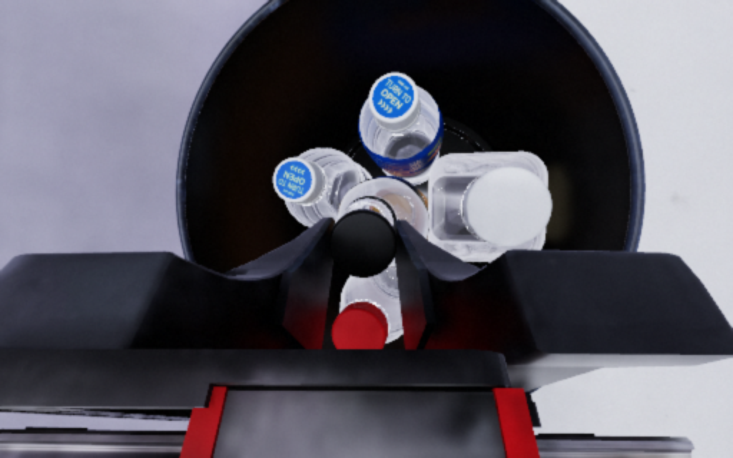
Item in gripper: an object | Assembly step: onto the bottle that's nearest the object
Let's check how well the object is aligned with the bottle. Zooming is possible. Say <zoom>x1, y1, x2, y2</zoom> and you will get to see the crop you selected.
<zoom>310, 170, 460, 320</zoom>
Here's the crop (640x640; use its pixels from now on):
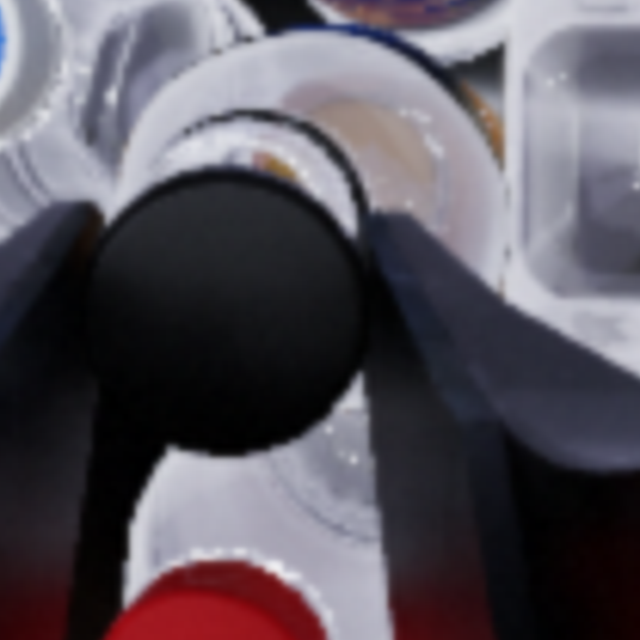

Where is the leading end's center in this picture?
x=227, y=301

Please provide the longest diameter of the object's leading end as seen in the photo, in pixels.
278 px

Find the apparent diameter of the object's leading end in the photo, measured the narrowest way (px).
271 px

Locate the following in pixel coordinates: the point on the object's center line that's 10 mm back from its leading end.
x=224, y=314

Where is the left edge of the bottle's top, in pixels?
x=127, y=232

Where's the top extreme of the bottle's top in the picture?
x=228, y=128

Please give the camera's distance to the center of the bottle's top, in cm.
15.6 cm

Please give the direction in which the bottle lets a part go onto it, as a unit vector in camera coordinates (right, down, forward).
[0.22, -0.06, 0.97]

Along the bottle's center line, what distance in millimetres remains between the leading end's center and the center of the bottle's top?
Unclear from nearly end-on: probably 0 to 16 mm. A side view would settle it.

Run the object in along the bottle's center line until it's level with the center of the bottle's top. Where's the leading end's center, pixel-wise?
x=254, y=289

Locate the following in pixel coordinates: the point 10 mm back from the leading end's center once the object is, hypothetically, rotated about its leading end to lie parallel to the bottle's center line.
x=204, y=310

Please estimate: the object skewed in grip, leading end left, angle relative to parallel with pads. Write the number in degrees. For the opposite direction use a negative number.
0

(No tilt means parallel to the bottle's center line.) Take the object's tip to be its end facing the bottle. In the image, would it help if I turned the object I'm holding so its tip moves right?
Yes

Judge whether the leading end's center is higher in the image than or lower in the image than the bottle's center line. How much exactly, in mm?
lower, 7 mm

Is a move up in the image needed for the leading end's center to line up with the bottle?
yes

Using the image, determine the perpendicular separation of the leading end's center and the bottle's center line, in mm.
7 mm
